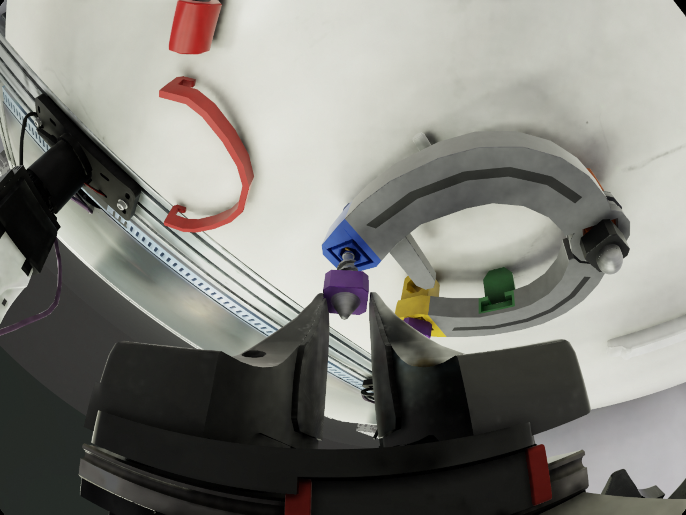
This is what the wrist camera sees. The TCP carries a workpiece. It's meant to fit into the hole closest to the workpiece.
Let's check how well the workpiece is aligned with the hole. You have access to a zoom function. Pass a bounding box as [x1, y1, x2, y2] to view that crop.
[280, 220, 380, 320]
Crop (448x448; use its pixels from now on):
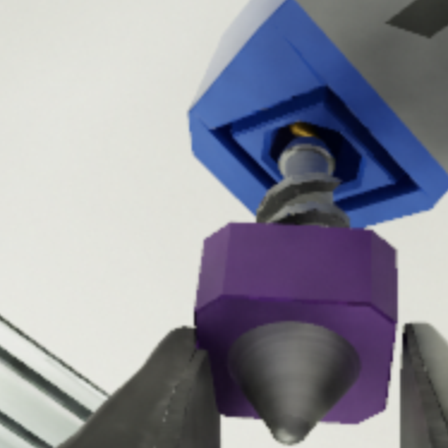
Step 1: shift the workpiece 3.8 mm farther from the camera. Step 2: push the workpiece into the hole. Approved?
No. Swing the workpiece's back end 10.6 degrees left and 9.3 degrees farther from the camera, pivoting on its leading end. Then make that move, and guide it straight in.
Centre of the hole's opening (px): [313, 159]
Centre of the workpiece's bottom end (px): [307, 150]
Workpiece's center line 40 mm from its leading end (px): [290, 408]
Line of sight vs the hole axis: 50.7 degrees
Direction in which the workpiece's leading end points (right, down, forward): [0.06, -0.68, 0.73]
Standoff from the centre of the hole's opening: 2.0 mm
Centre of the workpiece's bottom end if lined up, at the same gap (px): [309, 171]
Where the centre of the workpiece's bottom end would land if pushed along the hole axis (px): [311, 138]
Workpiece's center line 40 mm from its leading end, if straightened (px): [211, 420]
